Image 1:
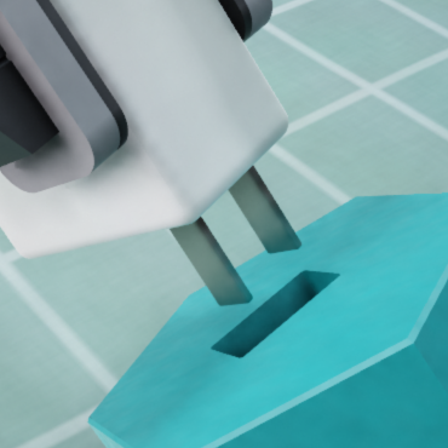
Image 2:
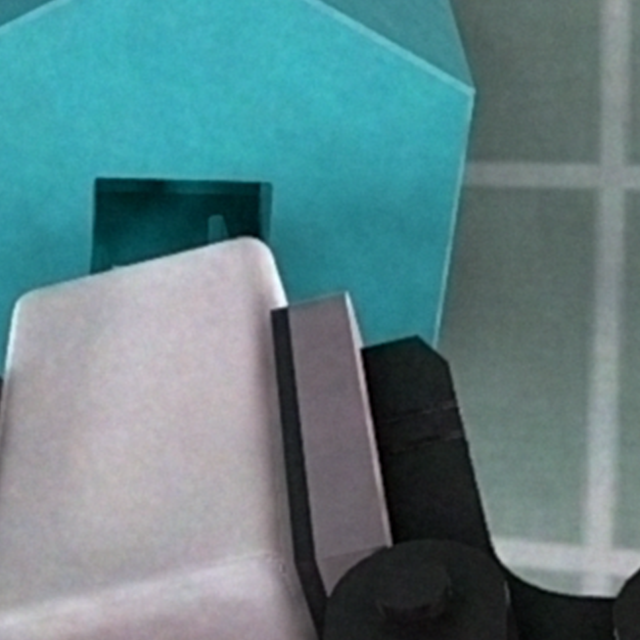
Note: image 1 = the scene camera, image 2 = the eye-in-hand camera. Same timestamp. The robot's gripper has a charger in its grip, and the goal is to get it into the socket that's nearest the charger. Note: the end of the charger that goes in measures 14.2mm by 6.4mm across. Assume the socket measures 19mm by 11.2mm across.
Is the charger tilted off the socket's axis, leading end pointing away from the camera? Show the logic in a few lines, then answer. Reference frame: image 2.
If it were straight, the charger would be seen about 34° from end-on
It's seen about 30° from end-on
Its rear end leans 34 - 30 = 4° towards the camera, so its leading end points away from the camera
=> yes
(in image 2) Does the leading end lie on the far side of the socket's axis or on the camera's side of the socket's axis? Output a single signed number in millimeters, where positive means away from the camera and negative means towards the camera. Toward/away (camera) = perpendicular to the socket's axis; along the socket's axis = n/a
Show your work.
Image 2: leading end at (164, 254), socket at (181, 224)
Image 1: leading end at (261, 275), socket at (274, 312)
Let g be the gap along the axis, d the offset away from image 2's camera, and s the offset to the right in image 2
s ≈ -1.8 mm
In image 2 it looks 3.1 mm out along the axis: 0.54 g + 0.84 d + 0.01 s = 3.1
In image 1 it looks 5.2 mm out along the axis: 0.94 g + 0.31 d - 0.12 s = 5.2
Solving: g = 5.2 mm, d = 0.4 mm
=> 0.4
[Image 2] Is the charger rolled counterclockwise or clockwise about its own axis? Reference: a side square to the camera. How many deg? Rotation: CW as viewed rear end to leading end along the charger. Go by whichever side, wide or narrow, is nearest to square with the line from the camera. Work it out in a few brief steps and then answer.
Across its leading end, its midline runs from (99, 271) to (229, 237)
Square to the camera, that would run from (96, 253) to (232, 255)
So it's rolled about 17° counterclockwise
=> counterclockwise, 17°
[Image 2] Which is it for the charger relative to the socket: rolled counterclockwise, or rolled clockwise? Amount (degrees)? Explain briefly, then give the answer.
Across its leading end, its midline runs from (99, 271) to (229, 237)
Matched to the socket, that would run from (96, 252) to (232, 257)
So it's rolled about 19° counterclockwise
=> counterclockwise, 19°
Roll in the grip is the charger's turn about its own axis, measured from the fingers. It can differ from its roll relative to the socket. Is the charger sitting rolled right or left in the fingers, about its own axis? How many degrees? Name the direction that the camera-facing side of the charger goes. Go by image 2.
left, 1°
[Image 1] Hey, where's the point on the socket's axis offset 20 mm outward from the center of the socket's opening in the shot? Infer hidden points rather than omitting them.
(196, 199)
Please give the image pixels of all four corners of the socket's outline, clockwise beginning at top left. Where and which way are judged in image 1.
(209, 348), (303, 270), (341, 273), (241, 358)
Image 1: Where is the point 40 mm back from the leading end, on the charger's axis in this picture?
(111, 39)
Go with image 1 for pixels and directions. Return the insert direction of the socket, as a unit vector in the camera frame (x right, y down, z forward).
[0.58, 0.80, 0.15]
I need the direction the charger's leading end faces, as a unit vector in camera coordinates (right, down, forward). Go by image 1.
[0.55, 0.81, 0.21]
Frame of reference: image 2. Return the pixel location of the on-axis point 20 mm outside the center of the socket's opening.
(183, 334)
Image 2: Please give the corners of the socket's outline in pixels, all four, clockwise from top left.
(92, 177), (273, 182), (266, 270), (91, 265)
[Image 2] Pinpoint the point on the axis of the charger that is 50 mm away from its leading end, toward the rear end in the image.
(159, 561)
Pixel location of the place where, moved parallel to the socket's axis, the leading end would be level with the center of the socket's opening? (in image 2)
(164, 227)
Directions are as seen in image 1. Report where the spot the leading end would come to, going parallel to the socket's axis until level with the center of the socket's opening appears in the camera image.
(281, 304)
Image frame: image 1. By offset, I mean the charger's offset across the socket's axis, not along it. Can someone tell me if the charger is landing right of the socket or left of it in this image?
It's landing right of it.
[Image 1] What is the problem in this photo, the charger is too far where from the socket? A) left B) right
B
